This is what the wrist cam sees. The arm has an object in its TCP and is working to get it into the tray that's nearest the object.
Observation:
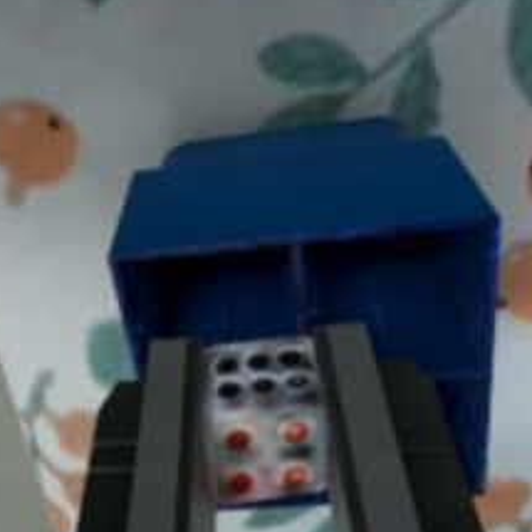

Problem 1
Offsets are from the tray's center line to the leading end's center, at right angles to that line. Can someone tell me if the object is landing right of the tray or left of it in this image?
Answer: It's landing right of it.
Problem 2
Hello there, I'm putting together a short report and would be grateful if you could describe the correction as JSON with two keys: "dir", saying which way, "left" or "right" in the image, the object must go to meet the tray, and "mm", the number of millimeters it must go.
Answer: {"dir": "left", "mm": 7.1}
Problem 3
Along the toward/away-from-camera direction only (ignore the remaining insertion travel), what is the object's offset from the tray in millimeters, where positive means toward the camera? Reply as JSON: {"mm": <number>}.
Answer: {"mm": 2.4}
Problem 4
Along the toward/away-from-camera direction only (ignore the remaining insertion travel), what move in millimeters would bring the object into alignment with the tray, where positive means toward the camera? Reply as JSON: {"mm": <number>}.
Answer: {"mm": -2.4}
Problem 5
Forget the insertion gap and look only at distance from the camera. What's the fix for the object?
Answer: Move it away from the camera.
